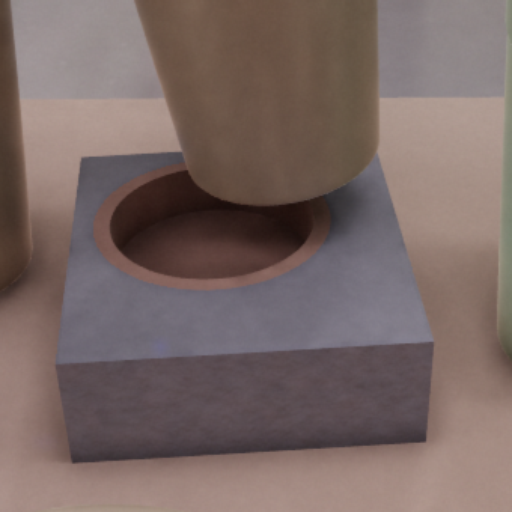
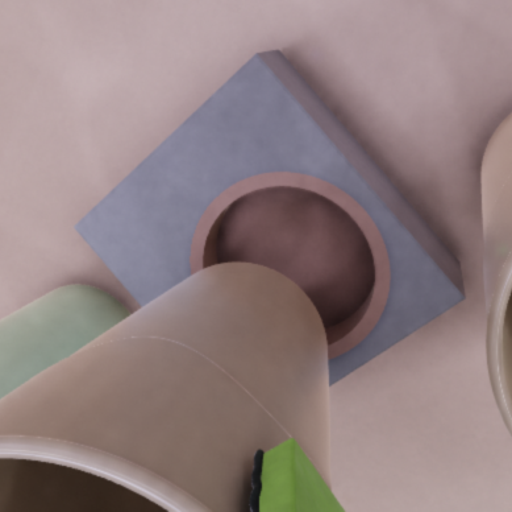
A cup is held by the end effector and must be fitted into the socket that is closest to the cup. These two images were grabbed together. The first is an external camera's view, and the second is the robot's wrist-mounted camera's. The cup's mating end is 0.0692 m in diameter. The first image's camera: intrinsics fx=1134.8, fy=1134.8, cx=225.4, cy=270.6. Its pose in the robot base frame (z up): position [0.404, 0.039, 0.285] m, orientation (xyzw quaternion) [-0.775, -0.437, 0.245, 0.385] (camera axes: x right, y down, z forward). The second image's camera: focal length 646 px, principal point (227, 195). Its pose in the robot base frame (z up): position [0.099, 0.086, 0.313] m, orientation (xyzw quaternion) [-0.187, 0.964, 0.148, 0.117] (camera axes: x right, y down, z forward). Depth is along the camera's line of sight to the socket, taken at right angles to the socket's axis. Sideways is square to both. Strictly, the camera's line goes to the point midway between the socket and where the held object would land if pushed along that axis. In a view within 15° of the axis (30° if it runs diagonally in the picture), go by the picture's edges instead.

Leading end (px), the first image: (282, 152)
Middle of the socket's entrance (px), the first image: (211, 219)
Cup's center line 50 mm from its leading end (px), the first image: (261, 19)
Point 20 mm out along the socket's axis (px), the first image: (208, 169)
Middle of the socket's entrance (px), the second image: (285, 271)
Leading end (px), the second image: (242, 343)
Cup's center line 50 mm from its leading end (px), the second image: (212, 400)
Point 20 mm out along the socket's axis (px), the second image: (275, 290)
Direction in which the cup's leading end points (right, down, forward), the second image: [0.21, -0.14, 0.97]
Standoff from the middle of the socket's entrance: 19.9 mm
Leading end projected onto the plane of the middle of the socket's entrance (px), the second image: (254, 322)
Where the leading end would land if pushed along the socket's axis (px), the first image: (283, 201)

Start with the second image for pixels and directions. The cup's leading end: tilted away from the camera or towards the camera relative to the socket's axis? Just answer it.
Away

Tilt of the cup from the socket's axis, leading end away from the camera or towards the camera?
Away

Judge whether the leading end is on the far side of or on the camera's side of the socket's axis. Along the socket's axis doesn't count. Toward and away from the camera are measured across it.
Far side

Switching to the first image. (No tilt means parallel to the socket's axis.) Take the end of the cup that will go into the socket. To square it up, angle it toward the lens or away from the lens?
Toward the lens

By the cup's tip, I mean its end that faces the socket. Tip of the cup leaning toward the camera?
No
